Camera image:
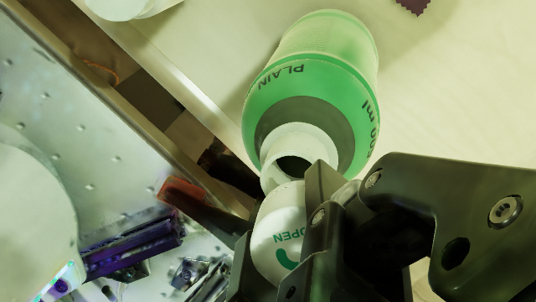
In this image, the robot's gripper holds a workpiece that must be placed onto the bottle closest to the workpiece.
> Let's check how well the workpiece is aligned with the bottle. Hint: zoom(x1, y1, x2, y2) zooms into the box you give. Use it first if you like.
zoom(230, 132, 400, 302)
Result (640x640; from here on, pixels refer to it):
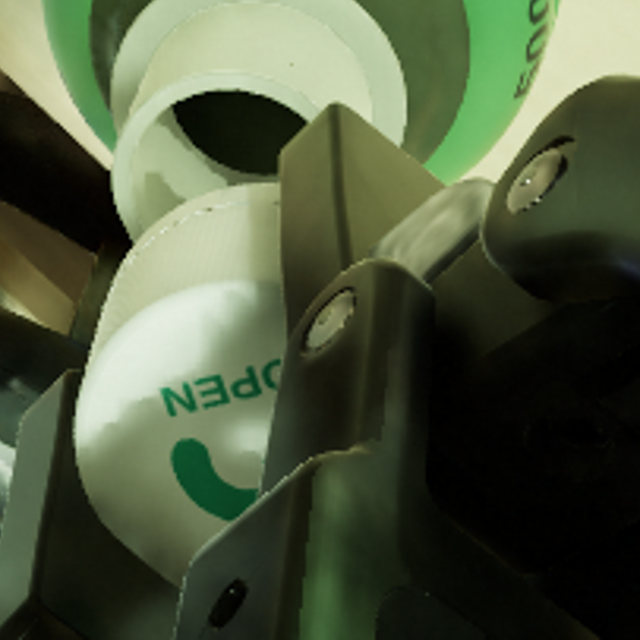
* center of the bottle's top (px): [233, 186]
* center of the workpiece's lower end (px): [273, 342]
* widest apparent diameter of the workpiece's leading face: 344 px
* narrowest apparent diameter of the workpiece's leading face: 310 px
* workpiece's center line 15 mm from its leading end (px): [259, 419]
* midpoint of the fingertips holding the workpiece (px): [259, 323]
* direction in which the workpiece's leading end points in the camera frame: [0.14, -0.30, 0.94]
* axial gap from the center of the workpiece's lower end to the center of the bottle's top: 0.027 m
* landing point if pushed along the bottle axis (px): [303, 208]
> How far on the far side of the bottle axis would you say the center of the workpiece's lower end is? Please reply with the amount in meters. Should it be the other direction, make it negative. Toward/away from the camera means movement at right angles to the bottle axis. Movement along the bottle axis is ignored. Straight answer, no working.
0.000
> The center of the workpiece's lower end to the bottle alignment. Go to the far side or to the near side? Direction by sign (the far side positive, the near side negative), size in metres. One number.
0.000
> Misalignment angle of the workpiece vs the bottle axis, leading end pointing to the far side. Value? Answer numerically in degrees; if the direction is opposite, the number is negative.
5
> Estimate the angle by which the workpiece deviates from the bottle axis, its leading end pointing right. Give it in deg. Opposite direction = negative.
-1
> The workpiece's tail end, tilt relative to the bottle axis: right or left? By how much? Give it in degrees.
1 deg right
